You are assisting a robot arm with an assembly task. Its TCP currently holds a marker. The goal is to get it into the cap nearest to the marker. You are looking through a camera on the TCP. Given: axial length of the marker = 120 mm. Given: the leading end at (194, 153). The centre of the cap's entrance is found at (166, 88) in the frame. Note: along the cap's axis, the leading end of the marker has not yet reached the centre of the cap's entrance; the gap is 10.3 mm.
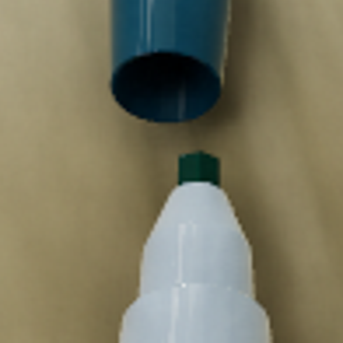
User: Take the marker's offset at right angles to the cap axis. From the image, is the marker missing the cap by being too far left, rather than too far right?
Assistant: No
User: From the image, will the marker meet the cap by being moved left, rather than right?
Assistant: Yes
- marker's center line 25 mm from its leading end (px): (190, 333)
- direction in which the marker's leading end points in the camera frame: [-0.02, -0.72, 0.69]
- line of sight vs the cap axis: 49 degrees
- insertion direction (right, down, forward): [-0.01, -0.74, 0.67]
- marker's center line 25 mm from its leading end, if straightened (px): (189, 337)
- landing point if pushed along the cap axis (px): (196, 87)
